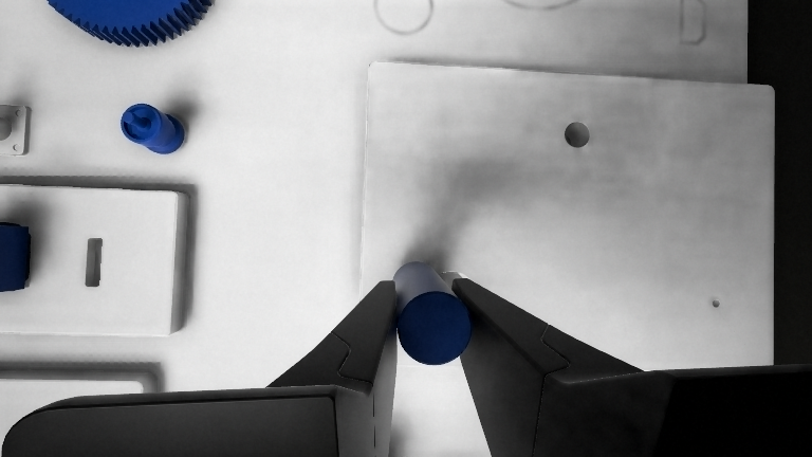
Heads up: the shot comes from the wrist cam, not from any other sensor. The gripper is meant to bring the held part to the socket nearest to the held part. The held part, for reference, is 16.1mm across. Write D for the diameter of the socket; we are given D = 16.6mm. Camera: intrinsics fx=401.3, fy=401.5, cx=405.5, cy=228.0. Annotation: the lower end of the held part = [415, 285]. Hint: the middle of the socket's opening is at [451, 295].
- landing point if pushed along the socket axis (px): [415, 284]
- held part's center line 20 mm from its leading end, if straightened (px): [421, 292]
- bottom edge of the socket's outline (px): [451, 320]
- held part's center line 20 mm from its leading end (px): [421, 298]
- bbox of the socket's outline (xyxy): [427, 271, 475, 320]
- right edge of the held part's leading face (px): [439, 285]
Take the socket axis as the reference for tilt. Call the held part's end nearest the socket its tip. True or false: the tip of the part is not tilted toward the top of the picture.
False
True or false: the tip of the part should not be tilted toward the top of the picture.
True
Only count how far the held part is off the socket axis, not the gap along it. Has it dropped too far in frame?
No
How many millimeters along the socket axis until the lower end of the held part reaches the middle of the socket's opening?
Can't tell exactly when looking along the axis: roughly 0 to 7 mm. A side view would help.
